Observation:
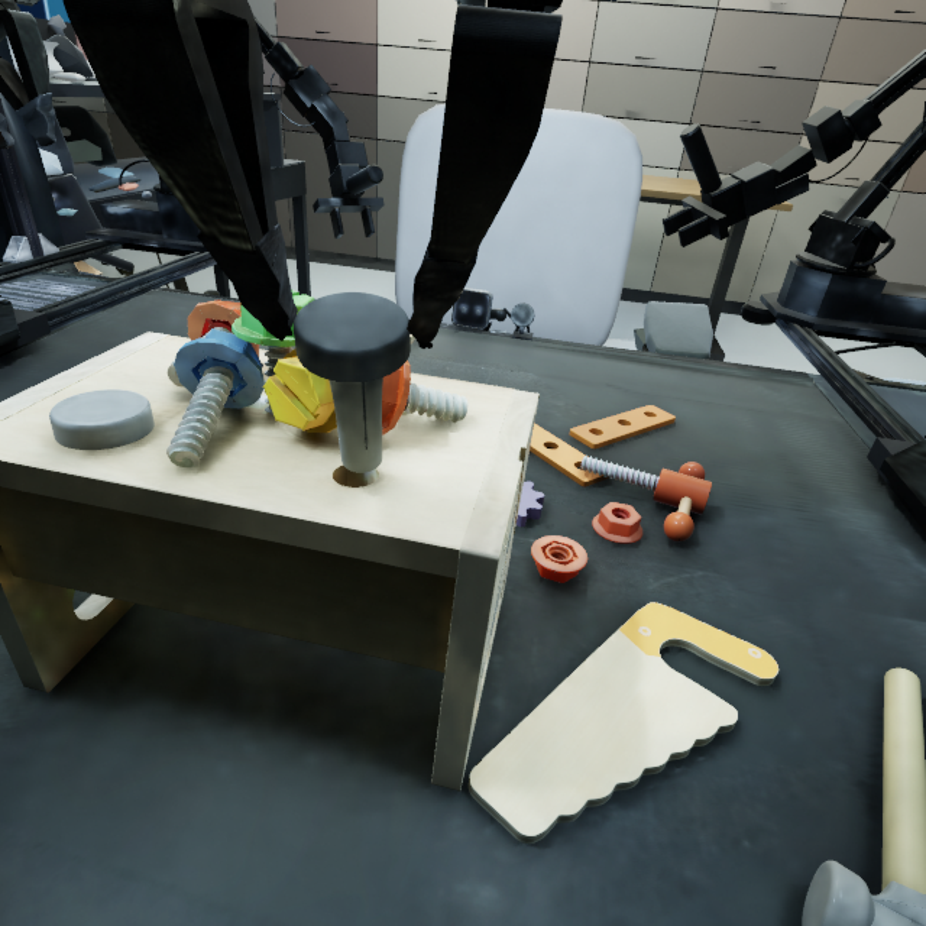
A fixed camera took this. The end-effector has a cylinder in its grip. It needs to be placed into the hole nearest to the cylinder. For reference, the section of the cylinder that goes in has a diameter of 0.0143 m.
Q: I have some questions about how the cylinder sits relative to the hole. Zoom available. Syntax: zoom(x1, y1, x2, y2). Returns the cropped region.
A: zoom(240, 300, 480, 540)
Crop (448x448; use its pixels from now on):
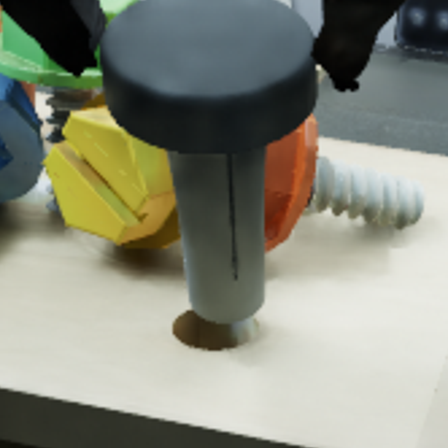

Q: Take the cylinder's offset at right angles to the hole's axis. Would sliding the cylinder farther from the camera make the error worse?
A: No

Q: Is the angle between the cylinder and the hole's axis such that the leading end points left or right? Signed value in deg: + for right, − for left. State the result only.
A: 3

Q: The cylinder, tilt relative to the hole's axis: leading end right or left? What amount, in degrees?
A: right, 3 degrees

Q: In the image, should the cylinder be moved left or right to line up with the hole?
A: Left

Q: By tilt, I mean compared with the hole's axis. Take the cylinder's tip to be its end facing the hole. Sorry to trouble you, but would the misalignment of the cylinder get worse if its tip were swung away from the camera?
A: Yes
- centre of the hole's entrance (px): (215, 326)
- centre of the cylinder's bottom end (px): (227, 297)
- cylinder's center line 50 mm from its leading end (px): (210, 65)
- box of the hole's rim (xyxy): [171, 304, 258, 350]
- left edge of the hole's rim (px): (171, 327)
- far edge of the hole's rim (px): (215, 304)
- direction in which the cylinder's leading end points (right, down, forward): [-0.07, 0.71, 0.71]
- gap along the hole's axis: 7.7 mm
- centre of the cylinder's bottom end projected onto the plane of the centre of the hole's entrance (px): (227, 332)
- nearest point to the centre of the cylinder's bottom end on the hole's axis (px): (215, 291)
